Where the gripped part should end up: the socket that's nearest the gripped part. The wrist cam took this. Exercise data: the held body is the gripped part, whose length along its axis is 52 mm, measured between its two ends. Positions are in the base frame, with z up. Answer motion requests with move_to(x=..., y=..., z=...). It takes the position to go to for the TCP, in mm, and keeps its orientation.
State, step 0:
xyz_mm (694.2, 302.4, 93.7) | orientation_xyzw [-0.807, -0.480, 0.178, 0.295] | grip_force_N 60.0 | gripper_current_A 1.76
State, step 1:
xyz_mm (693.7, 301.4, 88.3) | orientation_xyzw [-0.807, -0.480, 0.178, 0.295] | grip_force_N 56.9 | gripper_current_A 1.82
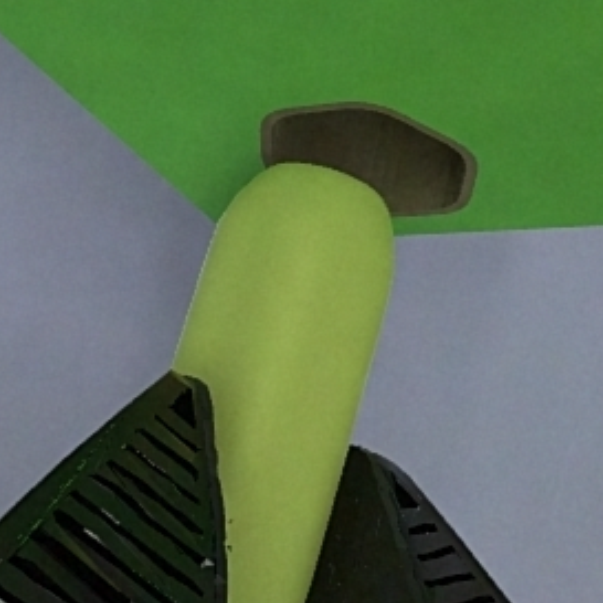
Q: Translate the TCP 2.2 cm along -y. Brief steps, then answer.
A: Now at (693.7, 301.4, 88.3)
Move by (0.0, -22.0, 0.0)
x: 693.7 + 0.0 = 693.7
y: 301.4 - 22.0 = 279.4
z: 88.3 + 0.0 = 88.3
Answer: move_to(x=693.7, y=279.4, z=88.3)
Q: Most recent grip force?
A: 56.9 N
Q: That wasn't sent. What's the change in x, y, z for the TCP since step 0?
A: (-0.5, -1.0, -5.4)
